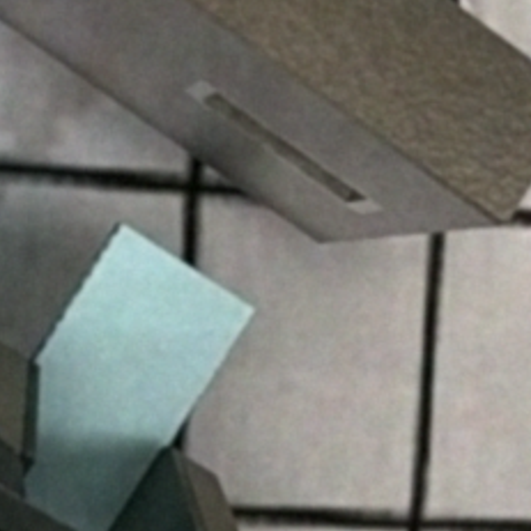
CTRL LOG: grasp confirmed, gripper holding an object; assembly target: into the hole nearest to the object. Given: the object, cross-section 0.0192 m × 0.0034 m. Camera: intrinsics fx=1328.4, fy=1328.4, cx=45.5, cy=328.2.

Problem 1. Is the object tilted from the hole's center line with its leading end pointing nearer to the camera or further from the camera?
nearer
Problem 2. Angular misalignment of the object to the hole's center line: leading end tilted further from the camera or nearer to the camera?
nearer
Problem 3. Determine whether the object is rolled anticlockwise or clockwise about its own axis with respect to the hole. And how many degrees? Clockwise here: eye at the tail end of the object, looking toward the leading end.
clockwise, 0.9 degrees
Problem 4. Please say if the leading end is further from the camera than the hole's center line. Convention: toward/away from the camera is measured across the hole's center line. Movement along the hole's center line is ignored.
no
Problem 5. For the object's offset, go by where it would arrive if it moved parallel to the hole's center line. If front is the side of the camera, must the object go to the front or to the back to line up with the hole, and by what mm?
To the back, 5.3 mm.
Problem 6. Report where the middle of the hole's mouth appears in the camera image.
(283, 149)
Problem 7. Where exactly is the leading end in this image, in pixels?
(186, 265)
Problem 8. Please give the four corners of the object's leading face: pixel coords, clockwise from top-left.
(117, 222), (121, 223), (256, 310), (248, 307)
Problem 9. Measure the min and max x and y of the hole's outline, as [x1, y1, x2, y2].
[199, 91, 368, 203]
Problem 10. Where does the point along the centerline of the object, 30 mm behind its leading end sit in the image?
(51, 478)
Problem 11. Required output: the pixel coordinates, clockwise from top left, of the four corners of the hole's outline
(199, 100), (216, 91), (368, 199), (346, 203)
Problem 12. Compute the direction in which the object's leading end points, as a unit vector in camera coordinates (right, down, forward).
[0.53, -0.84, -0.04]
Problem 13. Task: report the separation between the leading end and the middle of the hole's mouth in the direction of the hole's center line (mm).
19.5 mm
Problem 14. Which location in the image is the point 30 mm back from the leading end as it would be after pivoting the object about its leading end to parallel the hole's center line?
(49, 480)
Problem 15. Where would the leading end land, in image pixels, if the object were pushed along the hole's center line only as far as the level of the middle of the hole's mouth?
(274, 129)
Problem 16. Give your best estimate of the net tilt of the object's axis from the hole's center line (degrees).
5.9 degrees
